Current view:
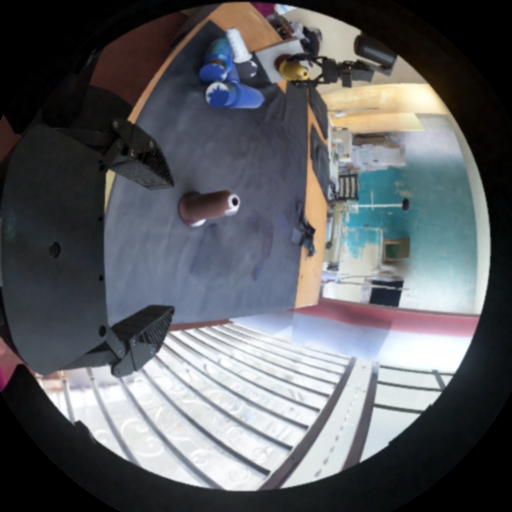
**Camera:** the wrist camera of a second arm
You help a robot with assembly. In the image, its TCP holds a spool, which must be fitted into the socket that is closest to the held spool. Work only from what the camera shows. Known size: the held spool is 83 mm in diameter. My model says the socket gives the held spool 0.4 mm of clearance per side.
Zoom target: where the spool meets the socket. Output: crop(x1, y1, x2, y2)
crop(240, 10, 340, 110)
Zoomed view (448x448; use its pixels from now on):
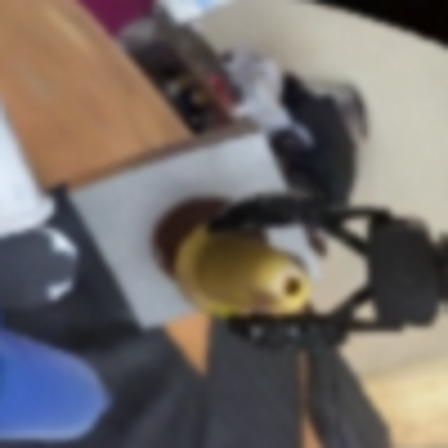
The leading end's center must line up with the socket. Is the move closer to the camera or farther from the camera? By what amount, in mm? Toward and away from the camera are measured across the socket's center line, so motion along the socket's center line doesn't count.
Hard to tell from this view: probably between 15 mm closer and 3 mm farther. A closer look or another angle would help.
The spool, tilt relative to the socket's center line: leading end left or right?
left
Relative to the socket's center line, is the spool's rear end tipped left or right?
right
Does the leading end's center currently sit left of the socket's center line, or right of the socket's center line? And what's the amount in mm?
Unclear from this view: somewhere between 1 mm left and 15 mm right. I'd look again from closer, or from another side.
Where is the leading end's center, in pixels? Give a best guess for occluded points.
[221, 268]
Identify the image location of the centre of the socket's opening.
[210, 245]
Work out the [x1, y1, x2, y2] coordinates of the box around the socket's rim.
[156, 200, 264, 288]
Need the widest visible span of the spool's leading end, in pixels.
95 px
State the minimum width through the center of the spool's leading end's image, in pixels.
91 px
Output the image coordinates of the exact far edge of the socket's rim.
[223, 288]
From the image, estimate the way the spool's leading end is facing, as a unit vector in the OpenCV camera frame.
[-0.42, -0.78, 0.46]
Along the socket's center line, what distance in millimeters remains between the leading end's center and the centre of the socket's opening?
Hard to tell from this far: probably 0 to 68 mm. A closer look would help.
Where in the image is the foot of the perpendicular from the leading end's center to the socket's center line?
[213, 256]
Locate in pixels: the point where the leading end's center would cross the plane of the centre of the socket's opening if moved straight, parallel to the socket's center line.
[217, 256]
